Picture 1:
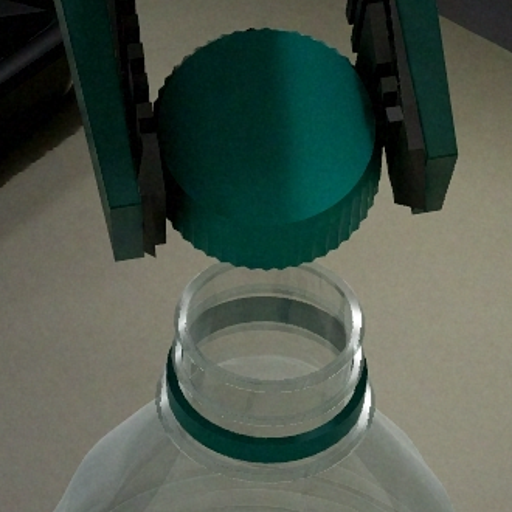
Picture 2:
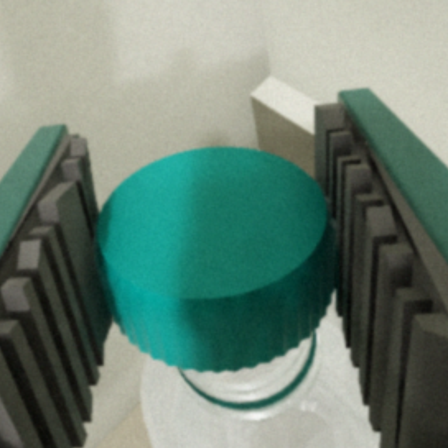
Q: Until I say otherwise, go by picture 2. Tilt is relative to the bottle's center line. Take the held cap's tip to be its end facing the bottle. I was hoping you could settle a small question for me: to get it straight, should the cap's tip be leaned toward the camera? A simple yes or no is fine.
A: No

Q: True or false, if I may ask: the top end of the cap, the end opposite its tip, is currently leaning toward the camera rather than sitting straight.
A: False

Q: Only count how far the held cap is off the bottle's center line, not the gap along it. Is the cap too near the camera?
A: Yes

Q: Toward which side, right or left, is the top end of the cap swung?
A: right

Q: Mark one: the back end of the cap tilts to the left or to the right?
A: right
